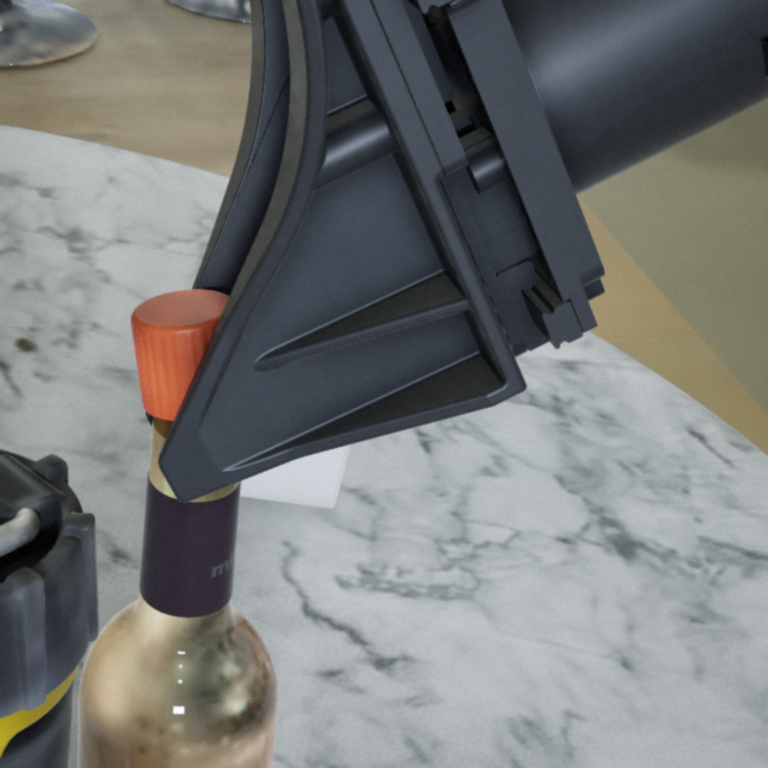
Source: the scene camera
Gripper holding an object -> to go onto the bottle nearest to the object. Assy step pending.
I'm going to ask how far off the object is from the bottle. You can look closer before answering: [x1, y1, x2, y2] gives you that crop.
[100, 250, 340, 490]
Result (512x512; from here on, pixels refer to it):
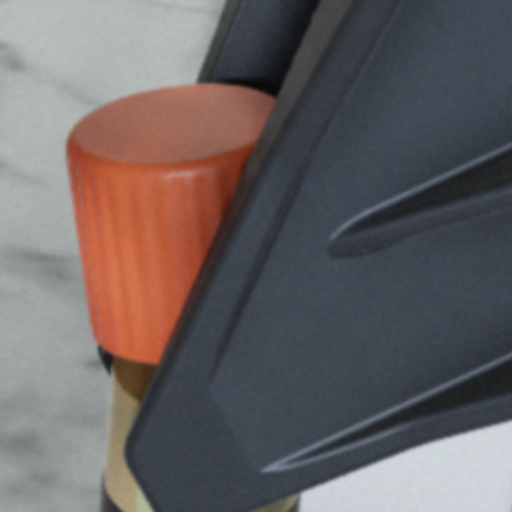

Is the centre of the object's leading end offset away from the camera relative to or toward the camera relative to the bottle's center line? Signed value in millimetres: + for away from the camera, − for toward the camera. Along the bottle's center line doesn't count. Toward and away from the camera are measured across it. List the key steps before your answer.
Lower end at (204,315), bottle at (210,367)
Gap along the axis ≈ 5.0 mm
Pushed straight on, it lands at (201,356)
Its miss has a component of 10.4 px away from the camera
Scale that way ≈ 5.03 px/mm
Offset = 10.4 / 5.03 = 2.1 mm
Answer: +2.1

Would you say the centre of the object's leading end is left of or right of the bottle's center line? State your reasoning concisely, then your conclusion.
Lower end at (204,315), bottle at (210,367)
Gap along the axis ≈ 5.0 mm
Pushed straight on, it lands at (201,356)
Its miss has a component of 9.3 px left
Scale that way ≈ 9.56 px/mm
Offset = 9.3 / 9.56 = 1.0 mm
Answer: Left

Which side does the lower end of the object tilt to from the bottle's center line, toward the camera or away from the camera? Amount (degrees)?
Toward, 6°

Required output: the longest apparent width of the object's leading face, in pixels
227 px

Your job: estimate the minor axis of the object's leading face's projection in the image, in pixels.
93 px

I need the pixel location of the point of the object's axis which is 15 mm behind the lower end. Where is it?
(185,184)

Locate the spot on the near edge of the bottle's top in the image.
(206,420)

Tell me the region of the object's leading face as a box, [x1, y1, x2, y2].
[92, 268, 317, 366]

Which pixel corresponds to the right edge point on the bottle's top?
(308,374)

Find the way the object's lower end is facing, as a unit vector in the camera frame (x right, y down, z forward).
[0.08, 0.90, 0.42]

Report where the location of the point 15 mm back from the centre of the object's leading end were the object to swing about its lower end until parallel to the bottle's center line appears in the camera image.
(213,191)
